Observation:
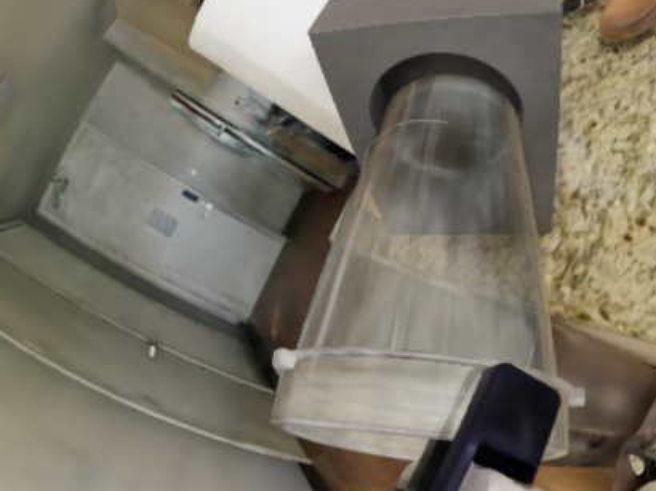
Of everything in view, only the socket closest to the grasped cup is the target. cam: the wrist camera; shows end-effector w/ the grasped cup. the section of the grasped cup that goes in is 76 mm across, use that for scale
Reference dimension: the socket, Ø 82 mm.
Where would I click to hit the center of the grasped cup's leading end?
(451, 126)

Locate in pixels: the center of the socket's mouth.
(445, 117)

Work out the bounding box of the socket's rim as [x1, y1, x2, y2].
[369, 53, 523, 169]

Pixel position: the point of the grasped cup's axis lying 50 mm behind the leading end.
(443, 200)

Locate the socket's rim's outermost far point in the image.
(439, 168)

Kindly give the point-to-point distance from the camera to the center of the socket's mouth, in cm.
23.2 cm

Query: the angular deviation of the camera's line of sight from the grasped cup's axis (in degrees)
42 degrees

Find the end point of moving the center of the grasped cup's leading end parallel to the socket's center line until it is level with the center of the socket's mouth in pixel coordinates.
(451, 123)

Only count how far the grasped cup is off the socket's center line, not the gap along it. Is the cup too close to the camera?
No.

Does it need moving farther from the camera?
No.

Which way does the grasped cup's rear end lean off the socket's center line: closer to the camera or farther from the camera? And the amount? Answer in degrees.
0 degrees

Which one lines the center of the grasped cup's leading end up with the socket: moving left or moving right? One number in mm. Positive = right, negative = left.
-3.5

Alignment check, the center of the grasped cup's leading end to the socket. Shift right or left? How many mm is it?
Left, 3.5 mm
